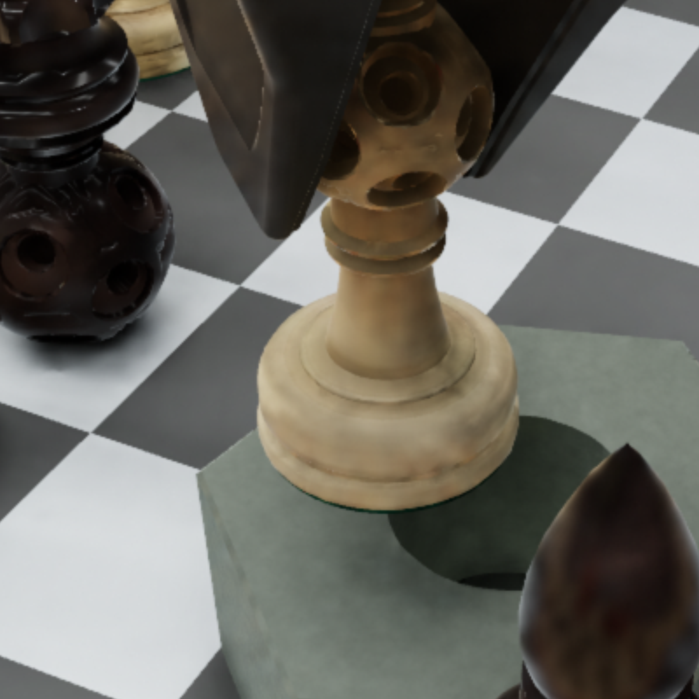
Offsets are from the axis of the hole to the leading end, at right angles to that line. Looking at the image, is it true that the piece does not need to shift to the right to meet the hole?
No
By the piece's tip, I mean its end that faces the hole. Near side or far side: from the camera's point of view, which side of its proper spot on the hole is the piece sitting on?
Near side
